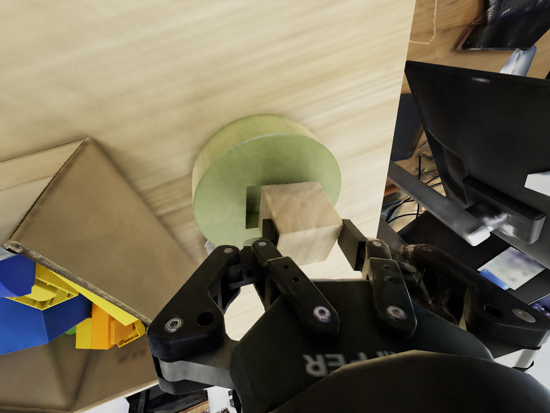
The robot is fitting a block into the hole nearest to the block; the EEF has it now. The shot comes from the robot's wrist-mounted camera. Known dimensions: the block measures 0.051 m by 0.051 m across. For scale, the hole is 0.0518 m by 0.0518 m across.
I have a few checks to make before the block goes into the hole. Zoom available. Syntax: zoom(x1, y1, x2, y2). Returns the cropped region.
zoom(230, 120, 360, 250)
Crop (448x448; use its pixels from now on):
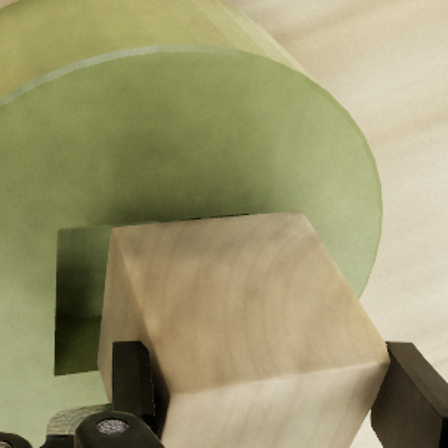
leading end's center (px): [194, 289]
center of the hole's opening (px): [147, 298]
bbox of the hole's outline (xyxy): [53, 213, 250, 376]
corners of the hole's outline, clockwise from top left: [57, 228], [250, 213], [219, 353], [53, 376]
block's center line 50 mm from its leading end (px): [260, 444]
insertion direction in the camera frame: [-0.28, -0.63, 0.72]
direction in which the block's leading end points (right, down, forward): [-0.27, -0.71, 0.65]
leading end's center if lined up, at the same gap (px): [153, 312]
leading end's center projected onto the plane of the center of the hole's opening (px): [187, 276]

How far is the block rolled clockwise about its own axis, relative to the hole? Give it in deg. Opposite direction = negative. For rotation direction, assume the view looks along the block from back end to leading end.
-1

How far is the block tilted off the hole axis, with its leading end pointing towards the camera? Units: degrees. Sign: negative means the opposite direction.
5

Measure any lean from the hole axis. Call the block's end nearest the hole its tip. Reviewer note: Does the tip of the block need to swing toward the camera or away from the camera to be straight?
The tip needs to swing 5° away from the camera.

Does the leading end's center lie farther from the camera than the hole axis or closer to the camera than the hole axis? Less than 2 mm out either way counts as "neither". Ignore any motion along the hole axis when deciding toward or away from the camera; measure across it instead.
neither

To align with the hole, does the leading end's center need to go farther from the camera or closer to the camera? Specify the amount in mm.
farther, 1.1 mm

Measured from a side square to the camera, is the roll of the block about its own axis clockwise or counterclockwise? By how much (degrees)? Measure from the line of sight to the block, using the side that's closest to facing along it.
clockwise, 25 degrees

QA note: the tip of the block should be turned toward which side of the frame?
Left

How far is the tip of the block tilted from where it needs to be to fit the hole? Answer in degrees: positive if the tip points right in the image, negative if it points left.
+3°
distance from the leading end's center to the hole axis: 12.6 mm
